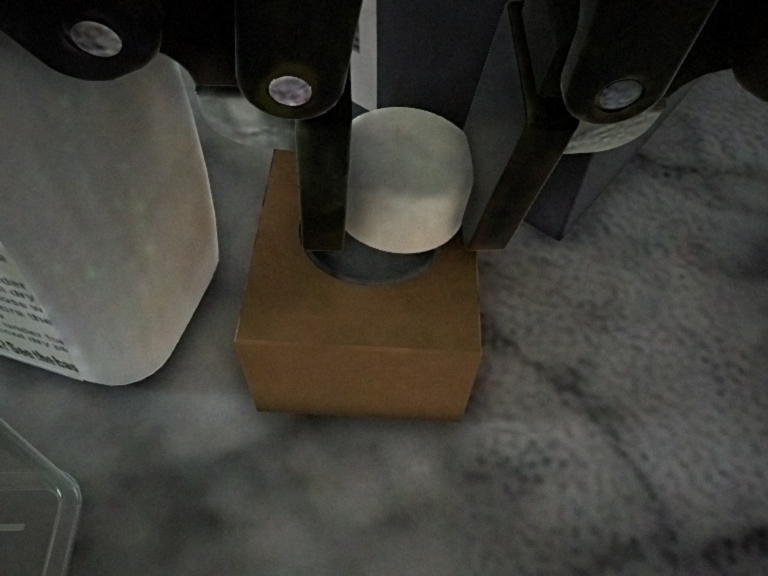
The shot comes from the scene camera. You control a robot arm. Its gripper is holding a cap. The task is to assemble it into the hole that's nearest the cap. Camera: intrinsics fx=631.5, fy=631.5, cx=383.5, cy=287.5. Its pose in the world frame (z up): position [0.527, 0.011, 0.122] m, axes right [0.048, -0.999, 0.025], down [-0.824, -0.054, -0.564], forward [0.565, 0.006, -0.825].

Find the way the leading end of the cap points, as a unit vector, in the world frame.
[-0.02, 0.08, -1.00]
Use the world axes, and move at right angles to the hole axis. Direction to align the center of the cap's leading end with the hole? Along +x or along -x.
-x
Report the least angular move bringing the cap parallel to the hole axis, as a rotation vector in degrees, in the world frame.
[-5, -1, 0]
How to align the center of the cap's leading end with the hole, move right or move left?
left
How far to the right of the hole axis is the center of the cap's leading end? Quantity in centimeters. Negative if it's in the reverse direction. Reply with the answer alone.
+0.46
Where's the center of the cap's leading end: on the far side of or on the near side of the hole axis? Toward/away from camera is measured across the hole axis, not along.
far side
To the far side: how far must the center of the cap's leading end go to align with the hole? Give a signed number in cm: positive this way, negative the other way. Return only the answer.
-0.23
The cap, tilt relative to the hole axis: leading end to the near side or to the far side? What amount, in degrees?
0.9 deg to the near side
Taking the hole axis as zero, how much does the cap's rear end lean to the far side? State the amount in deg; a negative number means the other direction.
+0.9
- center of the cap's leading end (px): (397,204)
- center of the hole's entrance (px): (372,228)
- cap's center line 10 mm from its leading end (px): (405,165)
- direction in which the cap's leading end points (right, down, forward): [-0.11, 0.57, 0.81]
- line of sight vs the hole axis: 39.7 deg
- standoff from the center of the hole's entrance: 0.46 cm
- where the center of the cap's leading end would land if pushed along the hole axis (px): (396,220)
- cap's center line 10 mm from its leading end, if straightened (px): (400,165)
